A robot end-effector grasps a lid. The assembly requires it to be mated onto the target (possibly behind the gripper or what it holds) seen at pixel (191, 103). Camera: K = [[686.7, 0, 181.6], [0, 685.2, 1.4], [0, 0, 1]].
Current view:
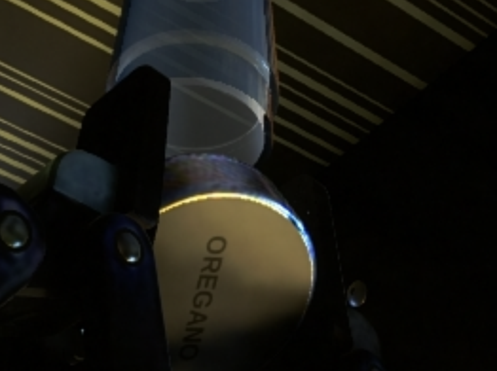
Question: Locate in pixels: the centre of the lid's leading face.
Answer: (185, 253)
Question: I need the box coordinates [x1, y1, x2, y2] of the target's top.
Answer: [108, 38, 276, 160]
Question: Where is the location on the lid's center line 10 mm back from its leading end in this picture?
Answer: (199, 286)
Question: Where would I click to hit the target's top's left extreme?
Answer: (106, 98)
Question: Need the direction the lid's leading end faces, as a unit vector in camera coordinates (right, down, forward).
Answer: [-0.26, -0.26, 0.93]
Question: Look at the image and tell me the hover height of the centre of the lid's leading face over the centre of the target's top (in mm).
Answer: 42.2
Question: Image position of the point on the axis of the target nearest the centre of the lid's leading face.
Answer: (183, 253)
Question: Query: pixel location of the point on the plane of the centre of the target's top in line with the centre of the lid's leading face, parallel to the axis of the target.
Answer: (193, 103)
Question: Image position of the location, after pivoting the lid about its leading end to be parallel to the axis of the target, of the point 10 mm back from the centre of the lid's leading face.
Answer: (182, 300)
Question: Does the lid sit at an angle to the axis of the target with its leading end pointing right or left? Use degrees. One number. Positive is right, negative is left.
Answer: -17
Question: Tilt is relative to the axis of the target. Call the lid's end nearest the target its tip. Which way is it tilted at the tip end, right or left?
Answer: left
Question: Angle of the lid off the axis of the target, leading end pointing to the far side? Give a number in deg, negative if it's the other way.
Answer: 21
